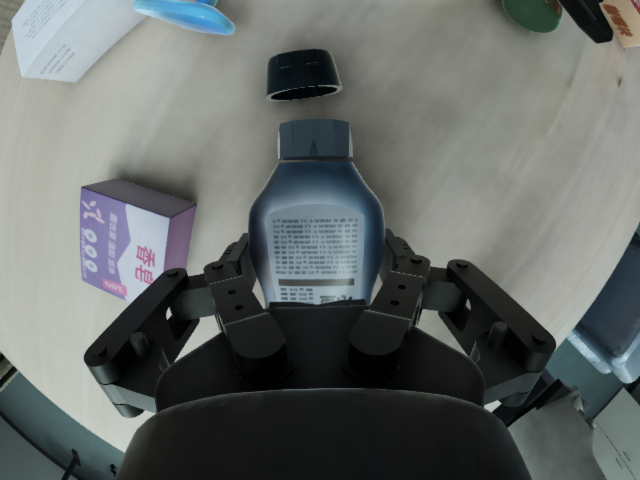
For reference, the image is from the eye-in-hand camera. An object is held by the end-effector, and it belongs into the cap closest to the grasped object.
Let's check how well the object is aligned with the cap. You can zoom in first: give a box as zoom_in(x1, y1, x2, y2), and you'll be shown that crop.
zoom_in(120, 0, 500, 380)
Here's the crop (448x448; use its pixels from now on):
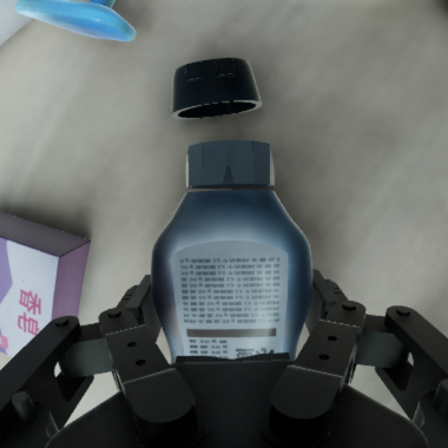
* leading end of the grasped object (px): (229, 147)
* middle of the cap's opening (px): (216, 110)
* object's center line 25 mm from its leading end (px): (230, 208)
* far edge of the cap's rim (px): (217, 115)
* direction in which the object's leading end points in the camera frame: [-0.02, -0.97, -0.23]
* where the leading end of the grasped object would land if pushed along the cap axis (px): (223, 103)
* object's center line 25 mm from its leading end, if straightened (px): (236, 207)
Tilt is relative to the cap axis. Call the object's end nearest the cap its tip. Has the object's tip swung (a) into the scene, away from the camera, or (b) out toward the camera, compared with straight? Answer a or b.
a
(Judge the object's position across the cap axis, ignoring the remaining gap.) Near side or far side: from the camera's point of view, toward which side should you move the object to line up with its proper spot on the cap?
Far side
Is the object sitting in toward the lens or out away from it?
in
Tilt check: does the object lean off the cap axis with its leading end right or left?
right
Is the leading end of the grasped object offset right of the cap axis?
yes
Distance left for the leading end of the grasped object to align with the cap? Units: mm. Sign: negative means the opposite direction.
3.1
